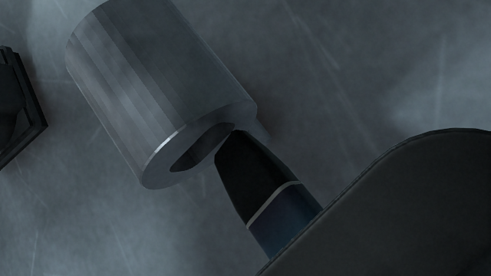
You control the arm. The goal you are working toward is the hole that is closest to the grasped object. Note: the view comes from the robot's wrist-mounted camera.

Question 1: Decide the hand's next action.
Swing the grasped object's rear end 13° farther from the camera, pivoting on its leading end. Roll it 7° clockwise, as seen from its rear end. Move the grasped object 7.4 mm left and 3.8 mm closer to the camera. Then guide it straight in.
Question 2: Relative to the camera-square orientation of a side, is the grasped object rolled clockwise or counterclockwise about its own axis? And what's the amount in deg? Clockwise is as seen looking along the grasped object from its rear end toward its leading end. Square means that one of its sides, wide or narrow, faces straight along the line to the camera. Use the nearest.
Counterclockwise, 30°
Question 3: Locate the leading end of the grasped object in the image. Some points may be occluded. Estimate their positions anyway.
(227, 143)
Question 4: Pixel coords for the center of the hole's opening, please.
(202, 147)
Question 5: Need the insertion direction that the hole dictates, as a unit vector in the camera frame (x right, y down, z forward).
[-0.59, -0.76, 0.28]
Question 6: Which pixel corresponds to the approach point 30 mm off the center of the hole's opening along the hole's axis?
(257, 222)
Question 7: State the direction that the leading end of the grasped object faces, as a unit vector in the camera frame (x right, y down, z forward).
[-0.55, -0.68, 0.49]
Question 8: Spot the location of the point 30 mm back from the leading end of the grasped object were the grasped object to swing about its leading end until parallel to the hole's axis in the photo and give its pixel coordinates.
(282, 216)
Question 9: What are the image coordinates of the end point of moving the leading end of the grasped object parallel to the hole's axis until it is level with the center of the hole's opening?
(222, 137)
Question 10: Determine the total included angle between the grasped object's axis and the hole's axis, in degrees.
13°
